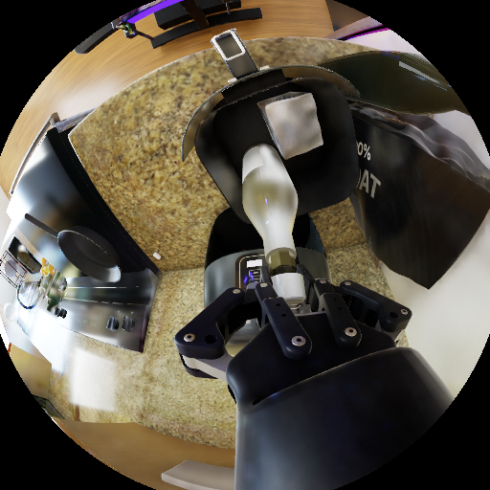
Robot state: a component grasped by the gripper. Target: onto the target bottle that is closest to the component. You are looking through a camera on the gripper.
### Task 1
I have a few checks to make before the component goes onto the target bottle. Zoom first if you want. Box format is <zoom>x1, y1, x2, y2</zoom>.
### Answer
<zoom>240, 210, 340, 310</zoom>
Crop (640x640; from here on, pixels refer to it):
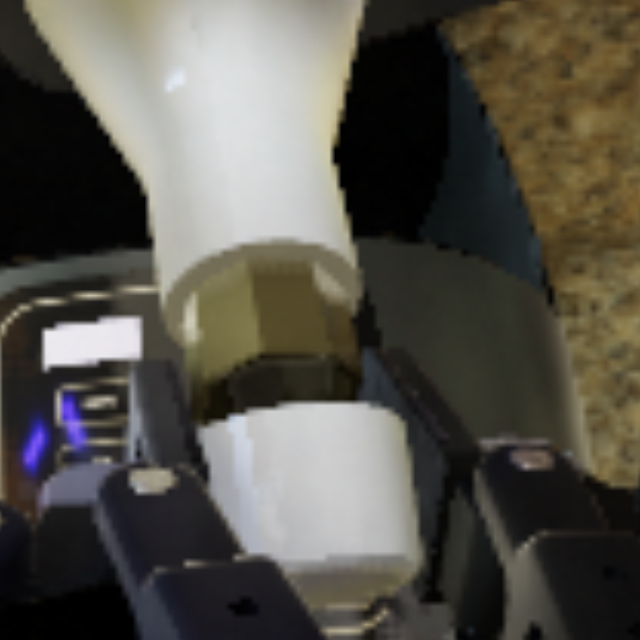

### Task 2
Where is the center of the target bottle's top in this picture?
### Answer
[279, 399]

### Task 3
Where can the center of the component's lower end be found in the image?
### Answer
[290, 446]

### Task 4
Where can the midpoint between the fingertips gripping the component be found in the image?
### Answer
[266, 410]

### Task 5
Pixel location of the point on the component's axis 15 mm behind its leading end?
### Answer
[303, 554]

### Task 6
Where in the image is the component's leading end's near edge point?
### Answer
[283, 405]

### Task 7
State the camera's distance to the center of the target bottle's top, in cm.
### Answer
16.7 cm

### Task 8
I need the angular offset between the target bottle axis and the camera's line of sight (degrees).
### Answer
58°

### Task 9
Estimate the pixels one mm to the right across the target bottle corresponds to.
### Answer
7.0

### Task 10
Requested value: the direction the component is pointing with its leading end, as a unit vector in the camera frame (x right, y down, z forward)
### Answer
[-0.03, -0.86, 0.51]

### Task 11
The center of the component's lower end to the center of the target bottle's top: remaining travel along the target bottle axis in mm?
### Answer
12.3 mm

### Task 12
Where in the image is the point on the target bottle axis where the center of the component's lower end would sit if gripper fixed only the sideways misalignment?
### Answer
[290, 472]

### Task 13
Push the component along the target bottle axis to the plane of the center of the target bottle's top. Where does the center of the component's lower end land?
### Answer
[277, 370]

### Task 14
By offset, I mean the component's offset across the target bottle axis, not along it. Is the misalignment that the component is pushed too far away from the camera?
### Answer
No

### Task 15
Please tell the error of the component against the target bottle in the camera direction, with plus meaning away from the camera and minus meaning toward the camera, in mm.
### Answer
-7.3 mm

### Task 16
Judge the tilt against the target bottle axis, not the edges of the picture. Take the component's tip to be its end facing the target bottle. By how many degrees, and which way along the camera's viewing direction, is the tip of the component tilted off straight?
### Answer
11° toward the camera

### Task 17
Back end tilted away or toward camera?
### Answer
away

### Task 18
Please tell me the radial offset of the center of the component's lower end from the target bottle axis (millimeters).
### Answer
7.3 mm
